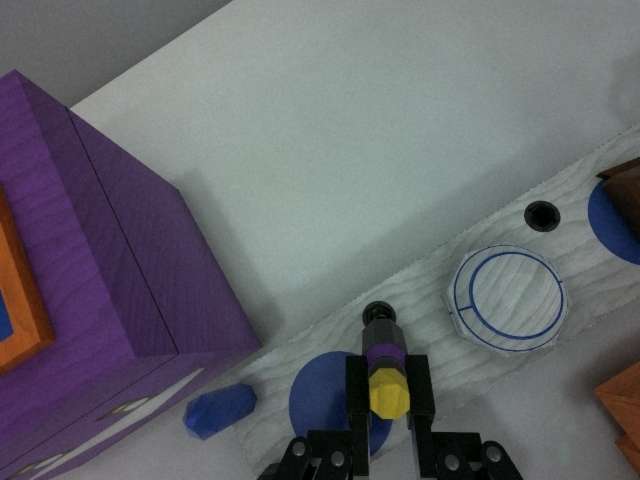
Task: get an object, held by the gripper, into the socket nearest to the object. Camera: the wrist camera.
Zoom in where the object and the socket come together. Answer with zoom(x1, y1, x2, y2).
zoom(340, 270, 440, 370)
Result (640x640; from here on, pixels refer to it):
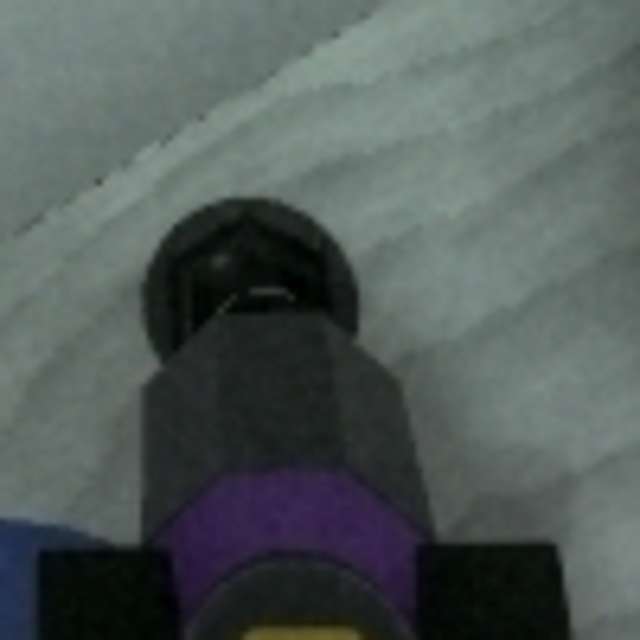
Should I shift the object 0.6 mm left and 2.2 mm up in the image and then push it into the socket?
No. Tilt the object's top 25° up in the image, pivoting on its leading end. Then make that move, and slide it straight in.
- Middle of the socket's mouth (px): [250, 304]
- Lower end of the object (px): [262, 332]
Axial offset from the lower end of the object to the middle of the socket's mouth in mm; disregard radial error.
Can't tell exactly from nearly end-on: roughly 5 to 22 mm. A side view would help.
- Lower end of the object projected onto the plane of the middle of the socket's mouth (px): [261, 338]
